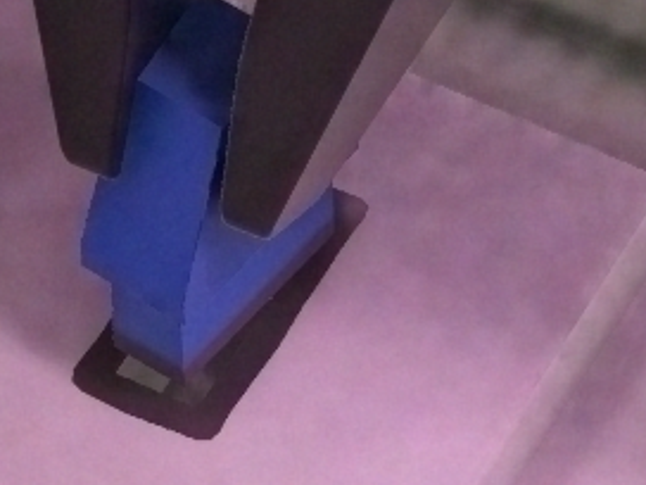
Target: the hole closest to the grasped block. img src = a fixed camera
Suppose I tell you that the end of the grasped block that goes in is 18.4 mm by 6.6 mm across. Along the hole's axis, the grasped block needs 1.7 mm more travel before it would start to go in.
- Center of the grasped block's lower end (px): (224, 288)
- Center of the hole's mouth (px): (218, 294)
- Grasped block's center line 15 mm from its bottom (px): (219, 157)
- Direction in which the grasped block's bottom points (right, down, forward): [-0.02, 0.64, 0.77]
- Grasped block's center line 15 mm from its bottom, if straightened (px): (212, 170)
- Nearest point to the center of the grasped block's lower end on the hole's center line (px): (217, 281)
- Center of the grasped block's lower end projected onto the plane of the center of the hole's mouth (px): (225, 301)
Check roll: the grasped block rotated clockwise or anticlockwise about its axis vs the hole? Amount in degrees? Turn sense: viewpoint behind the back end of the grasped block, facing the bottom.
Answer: 8 deg clockwise
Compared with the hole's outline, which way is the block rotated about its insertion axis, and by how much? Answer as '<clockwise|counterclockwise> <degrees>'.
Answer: clockwise 8
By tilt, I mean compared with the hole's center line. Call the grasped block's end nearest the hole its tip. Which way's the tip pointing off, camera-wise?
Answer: Toward the camera.
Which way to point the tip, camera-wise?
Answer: Away from the camera.
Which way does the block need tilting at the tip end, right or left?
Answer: Right
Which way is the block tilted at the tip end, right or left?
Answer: Left
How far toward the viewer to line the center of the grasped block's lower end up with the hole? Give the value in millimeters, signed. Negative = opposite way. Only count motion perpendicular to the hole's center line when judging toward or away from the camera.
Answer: -1
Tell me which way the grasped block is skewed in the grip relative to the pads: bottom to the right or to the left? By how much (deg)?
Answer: 1 deg right
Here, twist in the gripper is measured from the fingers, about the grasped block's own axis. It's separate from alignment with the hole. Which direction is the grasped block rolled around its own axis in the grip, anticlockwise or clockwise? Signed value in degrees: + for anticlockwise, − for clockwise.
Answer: -10
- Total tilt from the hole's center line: 5 deg
